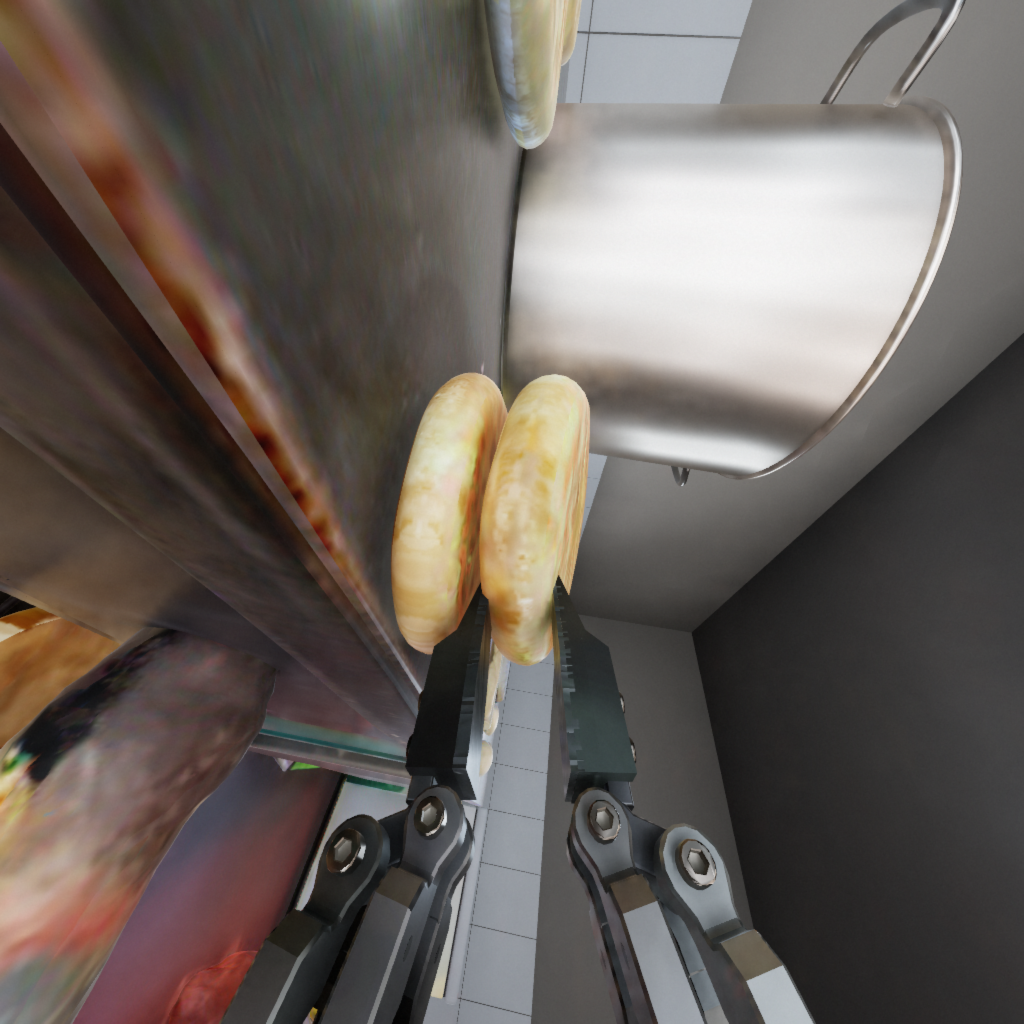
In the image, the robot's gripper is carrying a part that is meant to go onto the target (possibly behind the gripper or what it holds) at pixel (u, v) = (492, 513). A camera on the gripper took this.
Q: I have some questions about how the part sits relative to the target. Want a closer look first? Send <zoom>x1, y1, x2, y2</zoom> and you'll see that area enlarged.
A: <zoom>290, 260, 780, 750</zoom>
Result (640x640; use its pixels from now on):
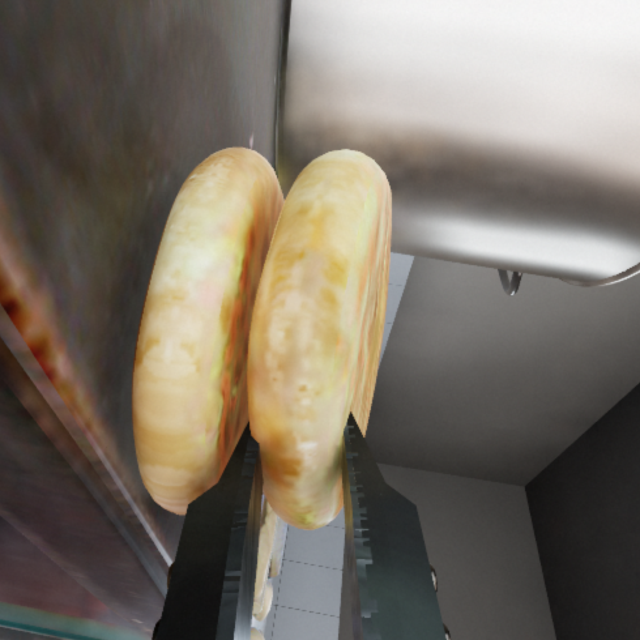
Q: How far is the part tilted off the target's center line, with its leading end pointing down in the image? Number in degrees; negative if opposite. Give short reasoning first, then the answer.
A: Leading end at (302, 331)
20 mm back along its center line: (360, 338)
If it were straight, that would be at (360, 339)
The difference has a component of 0.7 px up in the image
At about 2.95 px/mm, that's 0.7 / 2.95 = 0.2 mm
Its tail end leans asin(0.2 / 20) = 1° that way, so its leading end points down in the image
Answer: 1
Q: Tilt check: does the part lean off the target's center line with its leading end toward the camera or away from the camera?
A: Away
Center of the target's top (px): (263, 331)
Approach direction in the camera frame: [-0.99, -0.14, 0.07]
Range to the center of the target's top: 15.1 cm
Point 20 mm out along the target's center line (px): (321, 339)
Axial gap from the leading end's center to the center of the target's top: 13.1 mm
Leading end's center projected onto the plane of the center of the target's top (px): (265, 325)
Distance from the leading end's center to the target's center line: 2.3 mm
